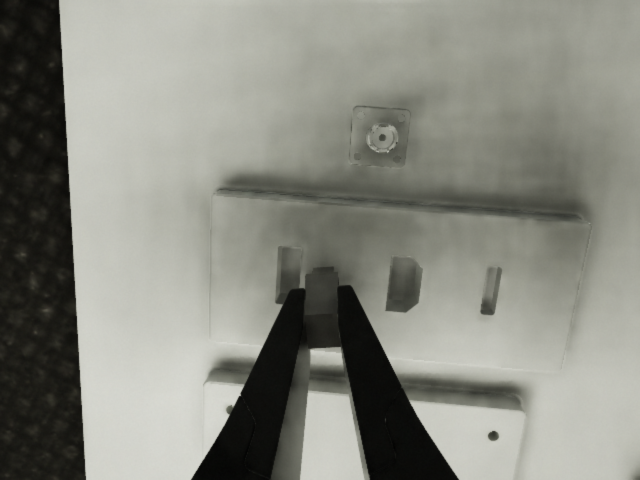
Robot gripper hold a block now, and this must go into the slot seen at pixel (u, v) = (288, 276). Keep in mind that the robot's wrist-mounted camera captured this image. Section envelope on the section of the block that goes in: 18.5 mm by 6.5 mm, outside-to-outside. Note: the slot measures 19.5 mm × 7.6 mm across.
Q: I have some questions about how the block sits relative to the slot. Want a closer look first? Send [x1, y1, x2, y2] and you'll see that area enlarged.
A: [270, 210, 430, 370]
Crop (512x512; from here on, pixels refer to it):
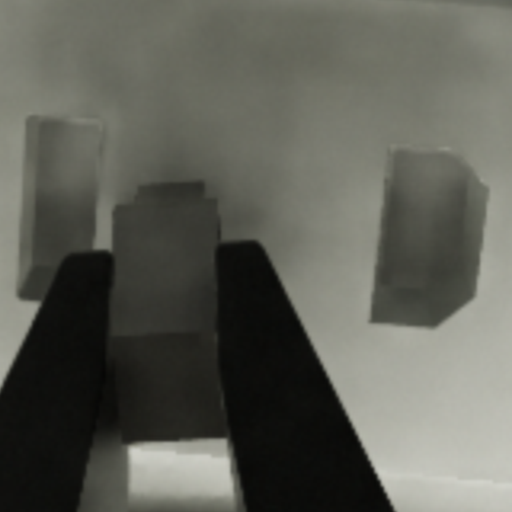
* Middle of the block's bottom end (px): [178, 270]
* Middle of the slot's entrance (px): [59, 211]
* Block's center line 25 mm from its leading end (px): [169, 383]
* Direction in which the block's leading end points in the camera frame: [0.04, -0.26, 0.97]
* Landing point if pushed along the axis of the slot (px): [179, 264]

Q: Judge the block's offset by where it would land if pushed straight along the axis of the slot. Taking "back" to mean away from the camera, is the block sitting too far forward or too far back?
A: too far back

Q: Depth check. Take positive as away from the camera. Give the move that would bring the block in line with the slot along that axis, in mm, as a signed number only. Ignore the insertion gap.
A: -2.3

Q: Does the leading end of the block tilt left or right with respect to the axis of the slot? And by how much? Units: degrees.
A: Left, 1 degree

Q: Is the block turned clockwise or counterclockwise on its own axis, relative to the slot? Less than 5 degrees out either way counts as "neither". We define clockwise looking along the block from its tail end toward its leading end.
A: Counterclockwise

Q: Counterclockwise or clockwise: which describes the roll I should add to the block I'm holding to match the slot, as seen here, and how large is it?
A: Clockwise, 9°.

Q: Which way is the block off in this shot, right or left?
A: It's off to the right.
